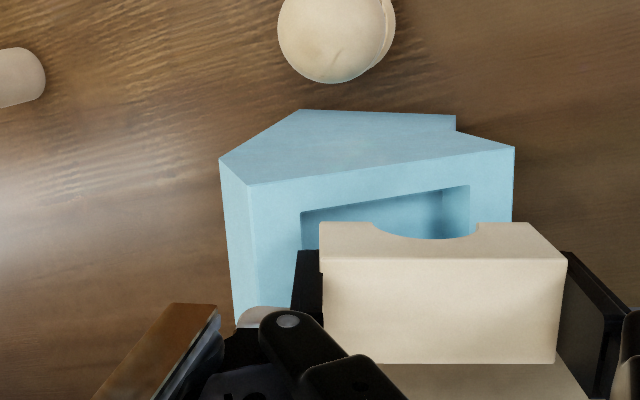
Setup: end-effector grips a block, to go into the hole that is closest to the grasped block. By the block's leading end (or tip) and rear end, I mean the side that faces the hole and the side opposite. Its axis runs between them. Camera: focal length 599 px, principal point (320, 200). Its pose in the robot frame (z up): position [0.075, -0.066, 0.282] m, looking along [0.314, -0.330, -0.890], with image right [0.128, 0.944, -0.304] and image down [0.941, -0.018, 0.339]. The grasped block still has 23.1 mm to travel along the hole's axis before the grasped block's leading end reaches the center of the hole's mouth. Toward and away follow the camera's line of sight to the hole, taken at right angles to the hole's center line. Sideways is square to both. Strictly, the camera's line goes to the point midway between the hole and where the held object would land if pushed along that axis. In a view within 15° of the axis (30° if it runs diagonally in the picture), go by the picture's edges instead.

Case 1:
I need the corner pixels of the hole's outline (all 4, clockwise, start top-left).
(299, 212), (470, 184), (468, 265), (305, 300)
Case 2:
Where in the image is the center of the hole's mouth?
(390, 240)
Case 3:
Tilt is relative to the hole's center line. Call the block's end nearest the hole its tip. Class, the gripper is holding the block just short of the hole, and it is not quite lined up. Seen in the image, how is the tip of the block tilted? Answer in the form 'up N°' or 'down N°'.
up 13°
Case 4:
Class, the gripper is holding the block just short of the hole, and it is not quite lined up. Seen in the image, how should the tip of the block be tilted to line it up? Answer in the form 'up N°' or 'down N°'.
down 13°
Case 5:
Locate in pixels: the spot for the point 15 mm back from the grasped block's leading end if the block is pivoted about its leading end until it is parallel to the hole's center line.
(449, 287)
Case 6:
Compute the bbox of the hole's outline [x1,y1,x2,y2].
[299, 184, 470, 300]
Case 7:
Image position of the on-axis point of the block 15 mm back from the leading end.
(430, 289)
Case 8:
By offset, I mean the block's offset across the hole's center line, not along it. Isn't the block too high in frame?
No
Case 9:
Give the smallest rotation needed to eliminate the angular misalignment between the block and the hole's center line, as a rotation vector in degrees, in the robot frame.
[-20, 2, -1]
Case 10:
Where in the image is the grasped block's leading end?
(421, 267)
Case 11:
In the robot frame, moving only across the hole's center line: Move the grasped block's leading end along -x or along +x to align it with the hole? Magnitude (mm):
0.5 mm -x
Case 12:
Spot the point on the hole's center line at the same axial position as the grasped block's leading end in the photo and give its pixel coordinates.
(425, 265)
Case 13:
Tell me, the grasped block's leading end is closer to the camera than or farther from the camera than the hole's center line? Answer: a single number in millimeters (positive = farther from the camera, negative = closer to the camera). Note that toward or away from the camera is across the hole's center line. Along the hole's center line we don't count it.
-0.7
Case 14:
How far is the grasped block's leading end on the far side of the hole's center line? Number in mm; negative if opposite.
-0.7
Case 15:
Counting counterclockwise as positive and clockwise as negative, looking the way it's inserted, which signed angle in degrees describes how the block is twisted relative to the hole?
-3°
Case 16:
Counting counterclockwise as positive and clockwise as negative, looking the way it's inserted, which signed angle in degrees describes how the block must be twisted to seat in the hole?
3°
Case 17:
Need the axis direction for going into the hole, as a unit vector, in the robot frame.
[0.00, -0.63, -0.78]
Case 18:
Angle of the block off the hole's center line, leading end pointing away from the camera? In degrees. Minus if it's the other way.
16
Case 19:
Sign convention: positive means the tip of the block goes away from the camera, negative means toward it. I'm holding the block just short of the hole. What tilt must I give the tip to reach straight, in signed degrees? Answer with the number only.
-16
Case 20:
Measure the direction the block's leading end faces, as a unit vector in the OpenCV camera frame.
[0.00, -0.28, 0.96]
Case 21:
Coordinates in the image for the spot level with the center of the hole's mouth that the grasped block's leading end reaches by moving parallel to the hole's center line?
(386, 243)
